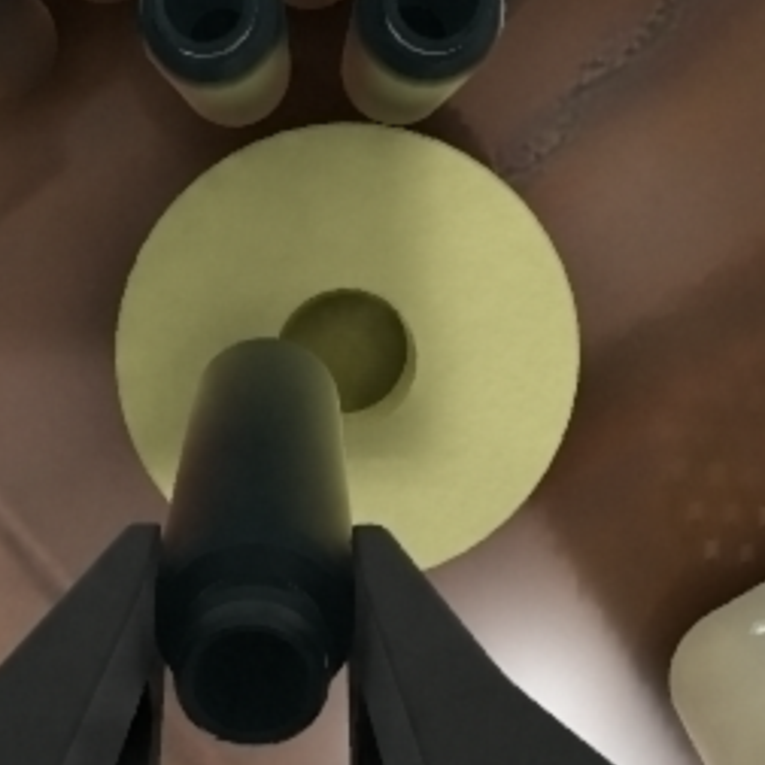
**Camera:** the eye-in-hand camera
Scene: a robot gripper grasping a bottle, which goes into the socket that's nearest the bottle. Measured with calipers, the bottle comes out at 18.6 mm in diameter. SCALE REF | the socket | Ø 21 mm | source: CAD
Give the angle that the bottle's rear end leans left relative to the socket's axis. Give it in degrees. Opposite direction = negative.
-1

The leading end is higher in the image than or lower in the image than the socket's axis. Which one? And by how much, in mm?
3.2 mm lower

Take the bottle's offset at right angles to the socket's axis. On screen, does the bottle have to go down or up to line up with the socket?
Up

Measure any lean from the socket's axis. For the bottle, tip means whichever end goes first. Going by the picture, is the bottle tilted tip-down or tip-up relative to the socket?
tip-up

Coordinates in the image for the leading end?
(266, 405)

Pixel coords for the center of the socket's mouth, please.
(345, 360)

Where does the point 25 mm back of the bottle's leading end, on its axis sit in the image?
(261, 485)

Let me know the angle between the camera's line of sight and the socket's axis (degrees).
6

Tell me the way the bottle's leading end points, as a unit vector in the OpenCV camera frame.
[0.03, -0.36, 0.93]

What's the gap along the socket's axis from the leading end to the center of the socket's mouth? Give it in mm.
Can't tell exactly from nearly end-on: probably 23 to 43 mm. A look from the side would settle it.

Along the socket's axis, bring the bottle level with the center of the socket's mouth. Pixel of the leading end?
(271, 381)

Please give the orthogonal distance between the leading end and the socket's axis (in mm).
11.4
